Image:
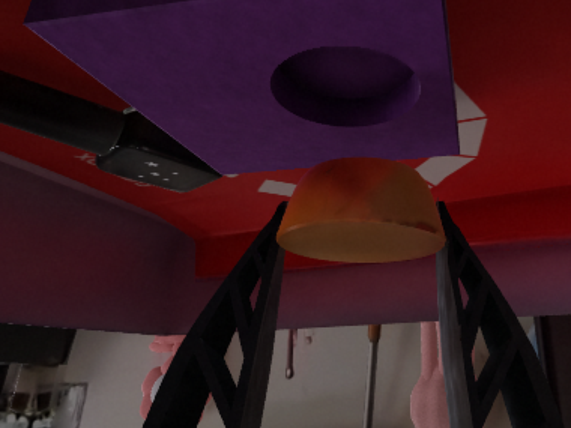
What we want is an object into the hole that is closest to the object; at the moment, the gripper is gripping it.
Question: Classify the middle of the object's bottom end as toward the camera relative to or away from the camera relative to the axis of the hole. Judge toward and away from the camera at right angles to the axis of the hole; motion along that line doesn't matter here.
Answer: away
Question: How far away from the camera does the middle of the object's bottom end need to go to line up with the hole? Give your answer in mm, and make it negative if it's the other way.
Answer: -4.2
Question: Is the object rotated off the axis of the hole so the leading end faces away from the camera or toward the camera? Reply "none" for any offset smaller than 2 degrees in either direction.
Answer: none
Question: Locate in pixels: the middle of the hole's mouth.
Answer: (346, 92)
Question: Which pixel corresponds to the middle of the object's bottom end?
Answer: (363, 180)
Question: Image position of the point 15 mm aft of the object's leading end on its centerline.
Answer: (362, 239)
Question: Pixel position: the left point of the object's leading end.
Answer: (301, 178)
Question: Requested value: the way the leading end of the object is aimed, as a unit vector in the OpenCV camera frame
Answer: [0.00, -0.92, 0.40]
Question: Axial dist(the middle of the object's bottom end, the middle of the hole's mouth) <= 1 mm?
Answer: no
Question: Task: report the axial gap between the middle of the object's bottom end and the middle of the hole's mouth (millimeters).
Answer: 23.2 mm
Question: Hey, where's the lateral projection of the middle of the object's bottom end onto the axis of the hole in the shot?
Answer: (344, 173)
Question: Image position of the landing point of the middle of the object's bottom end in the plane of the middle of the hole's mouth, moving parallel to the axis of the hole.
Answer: (364, 100)
